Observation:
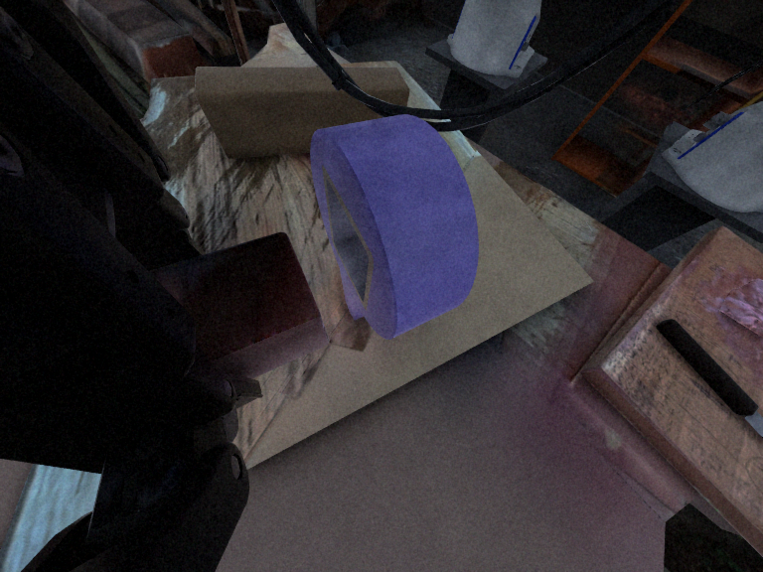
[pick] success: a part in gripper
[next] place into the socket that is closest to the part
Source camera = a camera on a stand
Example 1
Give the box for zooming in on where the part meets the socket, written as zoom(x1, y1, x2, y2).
zoom(110, 90, 440, 420)
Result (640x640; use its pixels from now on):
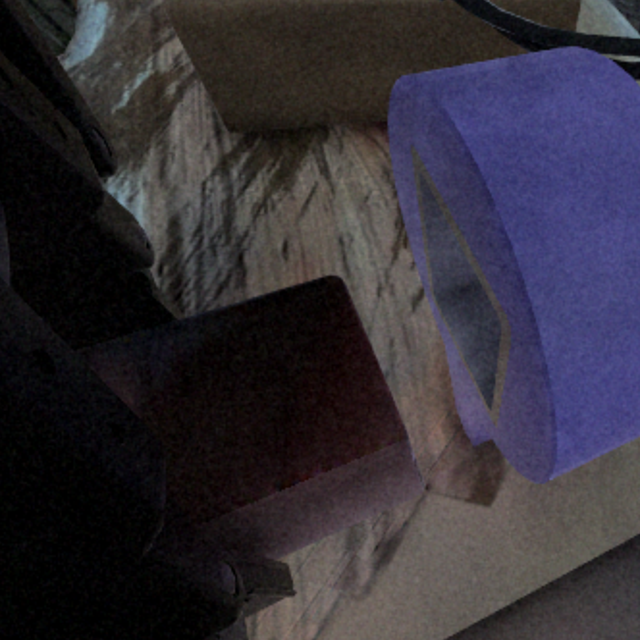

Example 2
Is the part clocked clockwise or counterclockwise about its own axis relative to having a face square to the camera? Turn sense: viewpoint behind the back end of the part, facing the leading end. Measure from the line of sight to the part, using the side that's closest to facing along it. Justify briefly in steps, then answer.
Across its leading end, its midline runs from (362, 326) to (421, 469)
Square to the camera, that would run from (357, 313) to (421, 471)
So it's rolled about 25° counterclockwise
Answer: Counterclockwise

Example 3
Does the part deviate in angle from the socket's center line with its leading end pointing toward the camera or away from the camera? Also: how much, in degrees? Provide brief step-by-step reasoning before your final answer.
If it were straight, the part would be seen about 90° from end-on
It's seen about 89° from end-on
Its back end leans 90 - 89 = 1° toward the camera, so its leading end points away from the camera
Answer: Away, 1°
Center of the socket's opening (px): (459, 305)
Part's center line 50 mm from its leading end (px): (179, 473)
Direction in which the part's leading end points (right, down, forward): [0.89, -0.36, 0.29]
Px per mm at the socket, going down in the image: 3.7

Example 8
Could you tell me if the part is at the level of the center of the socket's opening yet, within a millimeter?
No
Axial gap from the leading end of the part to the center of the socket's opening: 25.6 mm
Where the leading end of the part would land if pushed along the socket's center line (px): (479, 359)
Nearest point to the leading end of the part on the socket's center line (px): (367, 336)
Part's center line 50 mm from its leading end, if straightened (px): (180, 473)
